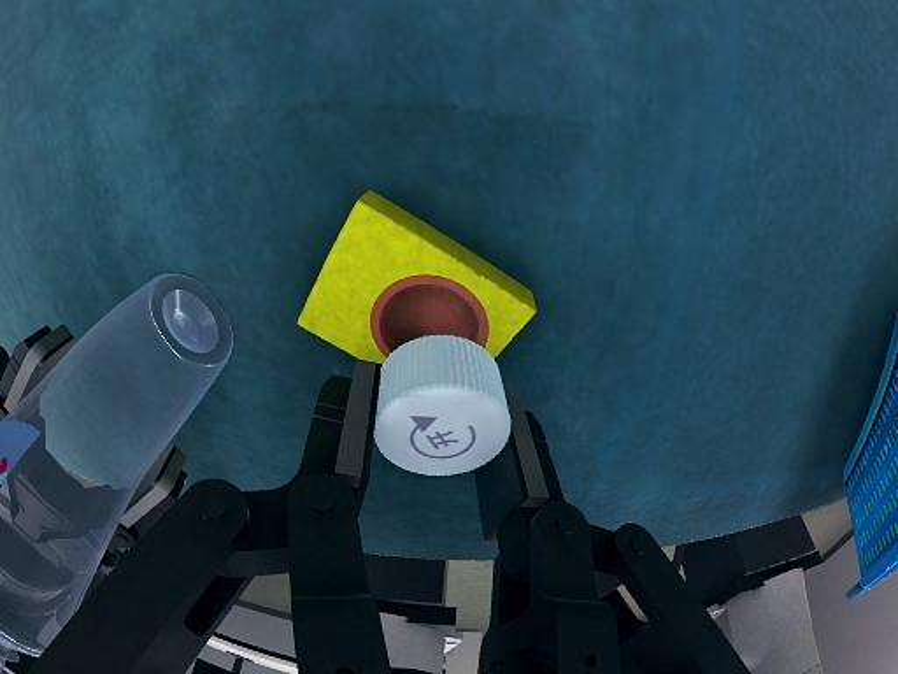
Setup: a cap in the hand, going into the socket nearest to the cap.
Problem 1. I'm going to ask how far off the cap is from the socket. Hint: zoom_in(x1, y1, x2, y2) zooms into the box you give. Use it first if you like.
zoom_in(270, 200, 570, 500)
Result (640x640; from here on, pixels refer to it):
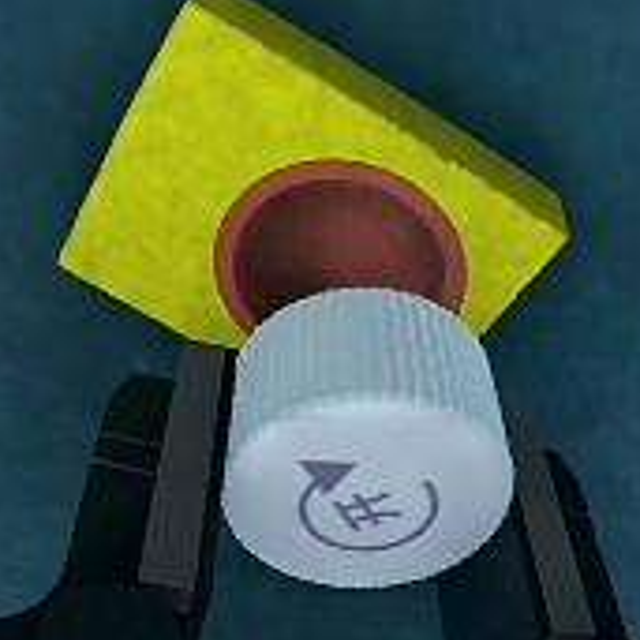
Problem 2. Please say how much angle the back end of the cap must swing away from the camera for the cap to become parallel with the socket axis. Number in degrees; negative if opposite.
0
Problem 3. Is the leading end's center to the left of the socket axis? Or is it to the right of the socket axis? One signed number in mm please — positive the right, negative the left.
6
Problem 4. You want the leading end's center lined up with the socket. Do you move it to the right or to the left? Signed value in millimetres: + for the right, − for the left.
-6
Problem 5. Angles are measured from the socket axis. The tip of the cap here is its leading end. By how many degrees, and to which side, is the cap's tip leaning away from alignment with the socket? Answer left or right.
8 degrees, left
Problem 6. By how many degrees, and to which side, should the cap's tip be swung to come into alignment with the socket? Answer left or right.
8 degrees, right
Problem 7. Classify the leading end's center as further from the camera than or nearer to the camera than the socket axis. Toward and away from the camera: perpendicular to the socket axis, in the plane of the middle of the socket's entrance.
Nearer
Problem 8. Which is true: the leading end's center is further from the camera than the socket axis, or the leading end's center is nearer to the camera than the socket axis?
Nearer
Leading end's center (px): [360, 392]
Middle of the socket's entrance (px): [338, 276]
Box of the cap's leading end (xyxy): [229, 284, 490, 480]
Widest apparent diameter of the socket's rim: 214 px
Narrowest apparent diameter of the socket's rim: 179 px
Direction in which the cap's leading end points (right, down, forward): [-0.06, -0.57, 0.82]
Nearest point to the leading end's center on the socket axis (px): [312, 403]
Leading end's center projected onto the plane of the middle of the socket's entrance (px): [378, 265]
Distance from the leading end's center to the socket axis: 6 mm
